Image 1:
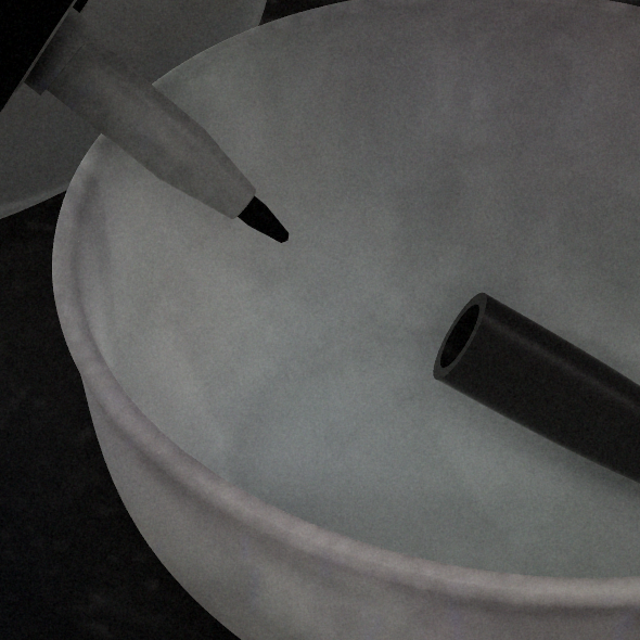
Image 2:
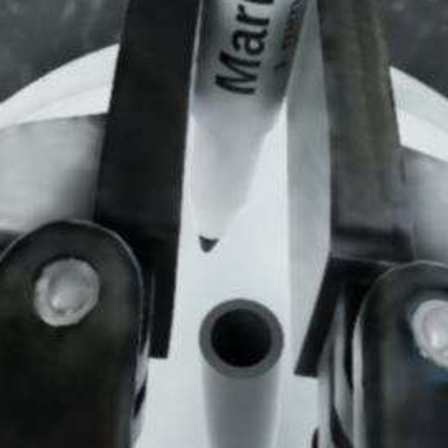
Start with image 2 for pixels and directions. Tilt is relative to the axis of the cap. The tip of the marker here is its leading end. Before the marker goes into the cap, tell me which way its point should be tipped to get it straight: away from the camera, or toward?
Toward

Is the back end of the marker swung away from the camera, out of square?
No

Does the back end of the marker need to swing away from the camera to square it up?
Yes

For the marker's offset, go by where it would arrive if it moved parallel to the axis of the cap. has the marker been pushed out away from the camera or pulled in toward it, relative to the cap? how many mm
pulled in toward the camera, 3 mm

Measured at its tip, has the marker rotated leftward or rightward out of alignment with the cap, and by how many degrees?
Leftward, 6°

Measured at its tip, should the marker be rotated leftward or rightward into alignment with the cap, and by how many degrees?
Rightward, 6°

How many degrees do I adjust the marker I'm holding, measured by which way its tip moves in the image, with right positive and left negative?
6°

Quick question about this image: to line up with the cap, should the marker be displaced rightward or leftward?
It should be displaced rightward.
